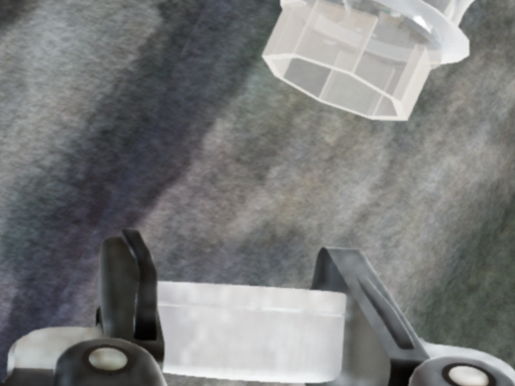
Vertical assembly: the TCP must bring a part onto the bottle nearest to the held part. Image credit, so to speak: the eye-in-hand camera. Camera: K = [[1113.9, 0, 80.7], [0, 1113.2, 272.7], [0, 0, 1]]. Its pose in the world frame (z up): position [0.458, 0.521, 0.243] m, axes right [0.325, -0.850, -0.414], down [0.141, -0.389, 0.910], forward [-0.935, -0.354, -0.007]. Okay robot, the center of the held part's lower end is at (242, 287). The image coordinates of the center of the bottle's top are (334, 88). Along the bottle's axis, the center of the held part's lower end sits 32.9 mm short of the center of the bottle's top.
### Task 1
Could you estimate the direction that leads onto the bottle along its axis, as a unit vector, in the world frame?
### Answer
[0.00, 0.00, -1.00]
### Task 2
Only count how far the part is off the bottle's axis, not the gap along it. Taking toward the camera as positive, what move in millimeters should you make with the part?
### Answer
-8 mm
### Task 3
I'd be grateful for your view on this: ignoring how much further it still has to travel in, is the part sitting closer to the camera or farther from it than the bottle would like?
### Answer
closer
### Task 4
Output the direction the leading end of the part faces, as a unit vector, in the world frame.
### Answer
[-0.14, 0.33, -0.93]
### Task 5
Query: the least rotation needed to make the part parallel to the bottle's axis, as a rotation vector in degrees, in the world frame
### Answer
[-19, -8, 0]
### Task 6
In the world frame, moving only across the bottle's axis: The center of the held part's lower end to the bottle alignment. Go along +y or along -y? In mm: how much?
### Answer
-y, 4 mm
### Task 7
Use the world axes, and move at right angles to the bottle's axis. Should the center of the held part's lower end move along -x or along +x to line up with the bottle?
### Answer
-x
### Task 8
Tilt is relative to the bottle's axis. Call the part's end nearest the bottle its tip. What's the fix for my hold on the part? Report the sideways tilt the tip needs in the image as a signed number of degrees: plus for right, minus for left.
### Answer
21°
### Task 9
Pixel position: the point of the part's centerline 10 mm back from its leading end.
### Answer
(238, 358)
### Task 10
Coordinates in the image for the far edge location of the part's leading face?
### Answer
(240, 289)
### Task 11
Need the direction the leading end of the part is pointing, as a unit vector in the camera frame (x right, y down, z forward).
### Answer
[0.06, -1.00, 0.02]
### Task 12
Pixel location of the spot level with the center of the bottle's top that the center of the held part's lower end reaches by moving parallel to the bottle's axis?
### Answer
(338, 75)
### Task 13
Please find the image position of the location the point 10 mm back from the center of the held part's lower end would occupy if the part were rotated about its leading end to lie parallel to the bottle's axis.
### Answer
(212, 352)
